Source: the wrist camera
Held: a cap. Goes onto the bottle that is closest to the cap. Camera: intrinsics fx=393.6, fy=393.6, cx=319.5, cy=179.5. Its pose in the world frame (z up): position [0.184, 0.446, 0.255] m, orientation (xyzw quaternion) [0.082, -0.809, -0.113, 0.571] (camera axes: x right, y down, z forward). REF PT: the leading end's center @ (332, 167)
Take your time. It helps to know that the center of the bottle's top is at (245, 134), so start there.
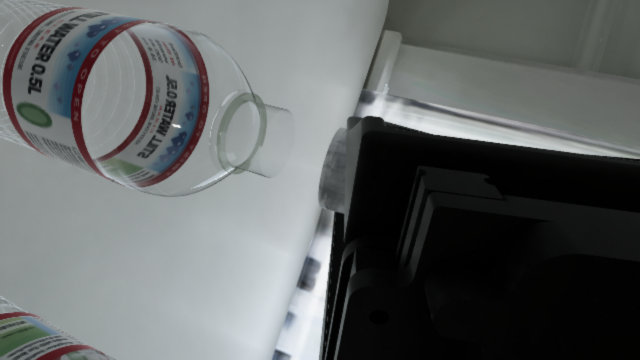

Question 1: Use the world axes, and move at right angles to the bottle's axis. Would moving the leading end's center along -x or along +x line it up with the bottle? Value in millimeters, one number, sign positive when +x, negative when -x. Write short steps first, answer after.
Move toward the bottom of the picture ≈ -2.8 mm, along [0.04, 1.00, 0.00]
Move to the far side ≈ -5.8 mm, along [-1.00, 0.04, 0.00]
x: -2.8 × 0.04 + -5.8 × -1.0 = 5.7 mm
Answer: 5.7
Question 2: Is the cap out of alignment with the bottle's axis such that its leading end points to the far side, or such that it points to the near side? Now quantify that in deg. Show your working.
Leading end at (332, 167)
10 mm back along its center line: (360, 175)
If it were straight, that would be at (359, 175)
The difference has a component of 0.6 px to the far side
At about 0.69 px/mm, that's 0.6 / 0.69 = 0.9 mm
Its back end leans asin(0.9 / 10) = 5° that way, so its leading end points to the near side
Answer: Near side, 5 degrees
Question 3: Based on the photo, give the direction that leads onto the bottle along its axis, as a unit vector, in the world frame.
[0.00, 0.00, -1.00]
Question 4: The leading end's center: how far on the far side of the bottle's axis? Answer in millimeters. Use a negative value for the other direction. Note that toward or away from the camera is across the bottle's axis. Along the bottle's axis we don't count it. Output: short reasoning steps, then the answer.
Leading end at (332, 167), bottle at (245, 134)
Gap along the axis ≈ 32.9 mm
Pushed straight on, it lands at (251, 144)
Its miss has a component of 8.2 px to the far side
Scale that way ≈ 1.41 px/mm
Offset = 8.2 / 1.41 = 5.8 mm
Answer: 5.8
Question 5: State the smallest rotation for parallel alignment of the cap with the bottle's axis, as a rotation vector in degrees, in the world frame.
[-2, 5, 0]
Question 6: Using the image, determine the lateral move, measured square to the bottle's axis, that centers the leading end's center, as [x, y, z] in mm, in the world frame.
[5.7, -3.0, 0.0]
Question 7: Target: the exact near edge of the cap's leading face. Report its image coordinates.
(322, 165)
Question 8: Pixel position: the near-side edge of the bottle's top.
(222, 127)
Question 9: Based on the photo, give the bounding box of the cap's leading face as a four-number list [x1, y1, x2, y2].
[318, 127, 345, 207]
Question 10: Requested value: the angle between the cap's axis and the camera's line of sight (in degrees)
77 degrees
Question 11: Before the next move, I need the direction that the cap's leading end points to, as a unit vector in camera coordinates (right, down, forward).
[-0.94, -0.25, 0.24]
